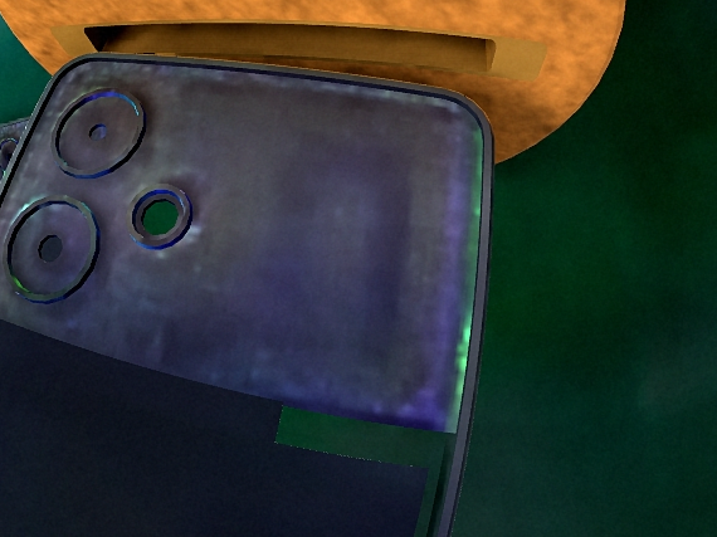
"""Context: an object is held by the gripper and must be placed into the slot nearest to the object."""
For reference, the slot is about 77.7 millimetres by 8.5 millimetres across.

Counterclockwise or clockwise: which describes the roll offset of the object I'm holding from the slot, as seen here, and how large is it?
Clockwise, 4°.
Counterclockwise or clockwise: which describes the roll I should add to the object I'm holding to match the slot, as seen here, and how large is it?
Counterclockwise, 4°.
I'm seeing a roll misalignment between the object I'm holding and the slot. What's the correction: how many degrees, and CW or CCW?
4° CCW
